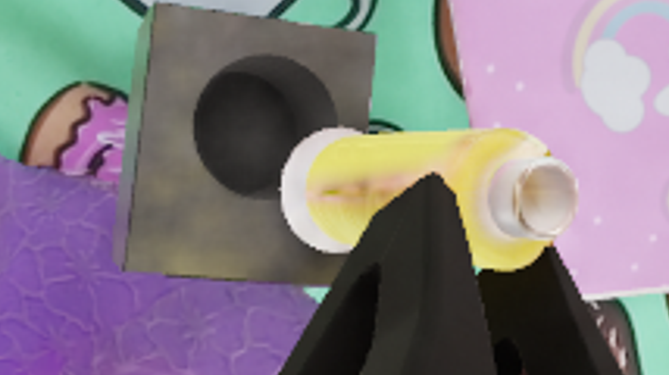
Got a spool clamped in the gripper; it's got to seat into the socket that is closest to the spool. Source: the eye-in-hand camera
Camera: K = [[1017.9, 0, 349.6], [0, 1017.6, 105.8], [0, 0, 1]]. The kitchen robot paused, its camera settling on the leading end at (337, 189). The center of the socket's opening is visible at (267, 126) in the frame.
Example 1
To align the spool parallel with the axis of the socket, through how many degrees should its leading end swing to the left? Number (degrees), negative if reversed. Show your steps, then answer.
Leading end at (337, 189)
50 mm back along its center line: (489, 197)
If it were straight, that would be at (434, 195)
The difference has a component of 57.7 px to the right
At about 6.7 px/mm, that's 57.7 / 6.7 = 8.6 mm
Its rear end leans asin(8.6 / 50) = 10° that way, so its leading end points to the left
=> -10
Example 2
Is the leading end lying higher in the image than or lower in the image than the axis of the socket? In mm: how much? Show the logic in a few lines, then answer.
Leading end at (337, 189), socket at (267, 126)
Gap along the axis ≈ 3.5 mm
Pushed straight in, it lands at (332, 189)
Its miss has a component of 62.2 px toward the bottom of the picture
Scale that way ≈ 5.37 px/mm
Offset = 62.2 / 5.37 = 11.6 mm
=> lower, 11.6 mm
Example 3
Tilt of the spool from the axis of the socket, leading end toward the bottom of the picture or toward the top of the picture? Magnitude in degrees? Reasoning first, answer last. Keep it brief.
Leading end at (337, 189)
50 mm back along its center line: (489, 197)
If it were straight, that would be at (434, 195)
The difference has a component of 2.6 px toward the bottom of the picture
At about 7.23 px/mm, that's 2.6 / 7.23 = 0.4 mm
Its rear end leans asin(0.4 / 50) = 0° that way
=> 0 deg
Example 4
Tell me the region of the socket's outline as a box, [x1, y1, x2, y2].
[192, 54, 338, 199]
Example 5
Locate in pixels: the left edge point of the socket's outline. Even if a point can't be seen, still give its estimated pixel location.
(192, 125)
